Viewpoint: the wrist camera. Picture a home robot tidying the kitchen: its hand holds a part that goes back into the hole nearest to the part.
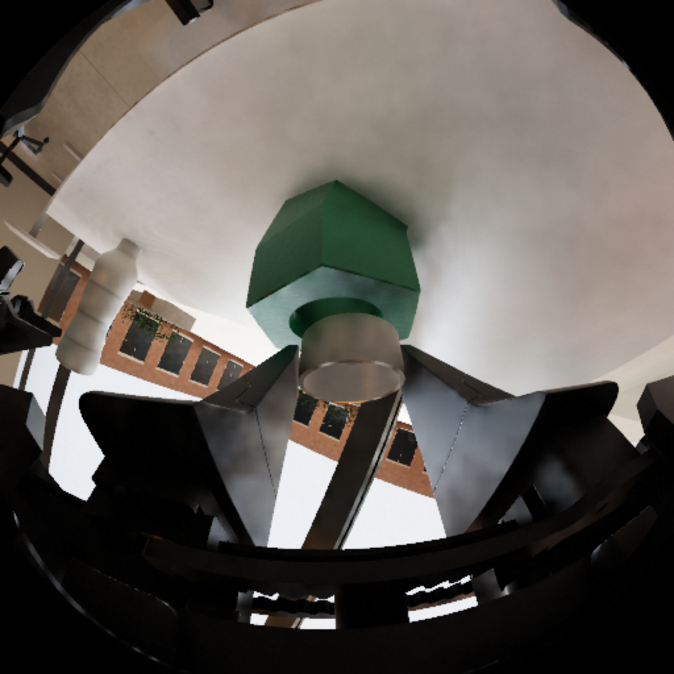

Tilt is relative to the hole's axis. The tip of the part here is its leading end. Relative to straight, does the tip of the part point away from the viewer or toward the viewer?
away

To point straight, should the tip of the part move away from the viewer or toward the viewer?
toward

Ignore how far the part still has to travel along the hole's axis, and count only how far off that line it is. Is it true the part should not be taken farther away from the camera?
No

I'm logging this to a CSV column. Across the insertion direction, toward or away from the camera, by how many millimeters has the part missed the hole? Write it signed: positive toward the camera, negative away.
4.3

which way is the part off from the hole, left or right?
right
